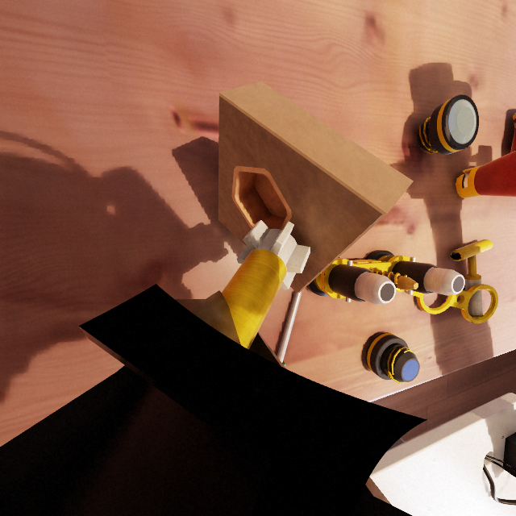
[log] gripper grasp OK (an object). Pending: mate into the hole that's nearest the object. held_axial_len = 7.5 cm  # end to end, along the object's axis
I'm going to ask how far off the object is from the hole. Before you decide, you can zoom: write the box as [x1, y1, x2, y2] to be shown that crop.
[120, 90, 360, 330]
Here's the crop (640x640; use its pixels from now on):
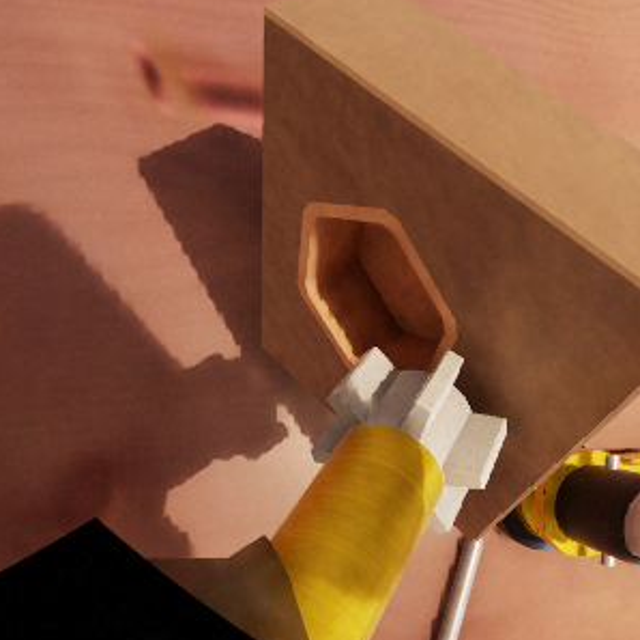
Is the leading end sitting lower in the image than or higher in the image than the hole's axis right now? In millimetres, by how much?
24.3 mm lower
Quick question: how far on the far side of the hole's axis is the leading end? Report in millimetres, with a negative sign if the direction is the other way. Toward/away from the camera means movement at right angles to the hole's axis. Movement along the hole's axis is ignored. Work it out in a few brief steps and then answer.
Leading end at (423, 413), hole at (367, 306)
Gap along the axis ≈ 7.6 mm
Pushed straight in, it lands at (446, 393)
Its miss has a component of 11.7 px toward the camera
Scale that way ≈ 2.9 px/mm
Offset = 11.7 / 2.9 = 4.0 mm
Answer: -4.0
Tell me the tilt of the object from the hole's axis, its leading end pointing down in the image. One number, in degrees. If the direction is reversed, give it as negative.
-10
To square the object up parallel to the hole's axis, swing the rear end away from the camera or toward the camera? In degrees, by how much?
17 deg away
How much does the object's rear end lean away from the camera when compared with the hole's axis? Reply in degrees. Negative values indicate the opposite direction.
-17
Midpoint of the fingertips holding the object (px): (278, 613)
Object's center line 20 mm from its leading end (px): (384, 478)
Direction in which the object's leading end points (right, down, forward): [0.42, -0.62, 0.66]
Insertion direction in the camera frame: [0.68, -0.58, 0.45]
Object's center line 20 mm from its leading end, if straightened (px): (355, 472)
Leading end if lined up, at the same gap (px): (342, 323)
